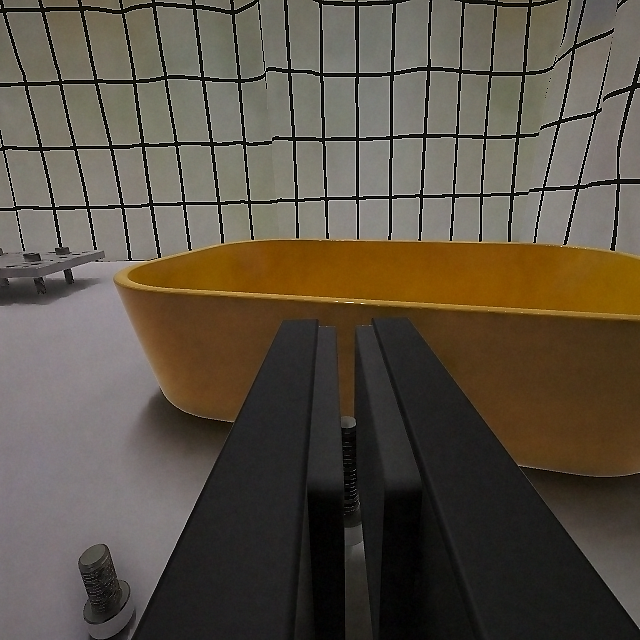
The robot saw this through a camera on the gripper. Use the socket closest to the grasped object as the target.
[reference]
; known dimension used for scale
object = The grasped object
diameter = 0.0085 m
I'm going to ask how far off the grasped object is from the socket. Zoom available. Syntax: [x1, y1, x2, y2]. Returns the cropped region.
[190, 310, 480, 600]
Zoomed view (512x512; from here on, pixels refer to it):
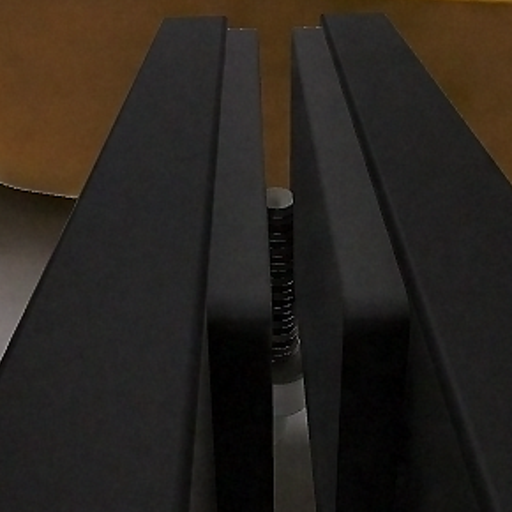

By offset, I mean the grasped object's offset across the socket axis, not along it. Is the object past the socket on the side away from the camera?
No

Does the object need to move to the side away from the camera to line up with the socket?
Yes

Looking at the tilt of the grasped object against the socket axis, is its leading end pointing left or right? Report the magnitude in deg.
Right, 1 degree

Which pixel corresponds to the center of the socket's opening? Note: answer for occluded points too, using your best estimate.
[247, 414]

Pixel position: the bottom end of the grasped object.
[278, 385]

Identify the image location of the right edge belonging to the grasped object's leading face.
[314, 386]

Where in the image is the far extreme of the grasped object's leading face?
[277, 355]

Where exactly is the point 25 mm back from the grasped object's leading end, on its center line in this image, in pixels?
[276, 206]

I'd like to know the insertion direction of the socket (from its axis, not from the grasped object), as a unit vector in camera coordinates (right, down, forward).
[0.01, 0.94, 0.33]

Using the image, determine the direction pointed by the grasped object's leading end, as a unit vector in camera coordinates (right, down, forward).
[0.03, 0.95, 0.32]

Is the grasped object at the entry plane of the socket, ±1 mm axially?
No

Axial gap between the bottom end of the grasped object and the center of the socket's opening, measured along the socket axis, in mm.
8.6 mm

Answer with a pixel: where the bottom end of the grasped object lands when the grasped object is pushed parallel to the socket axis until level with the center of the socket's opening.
[276, 438]

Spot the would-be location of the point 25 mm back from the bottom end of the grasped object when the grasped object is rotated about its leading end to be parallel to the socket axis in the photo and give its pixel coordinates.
[281, 207]
